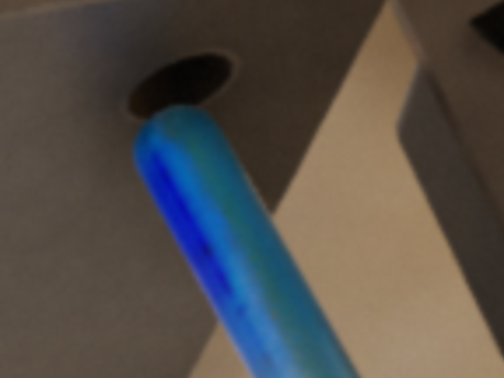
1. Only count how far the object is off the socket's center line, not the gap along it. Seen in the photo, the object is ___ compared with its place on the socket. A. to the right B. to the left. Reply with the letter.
B

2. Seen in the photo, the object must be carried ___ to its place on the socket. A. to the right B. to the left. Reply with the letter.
A

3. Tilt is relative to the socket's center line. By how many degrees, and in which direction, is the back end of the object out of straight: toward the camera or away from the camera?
8°, toward the camera

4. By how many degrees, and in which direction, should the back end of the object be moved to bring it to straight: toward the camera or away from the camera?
8°, away from the camera

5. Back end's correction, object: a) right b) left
b
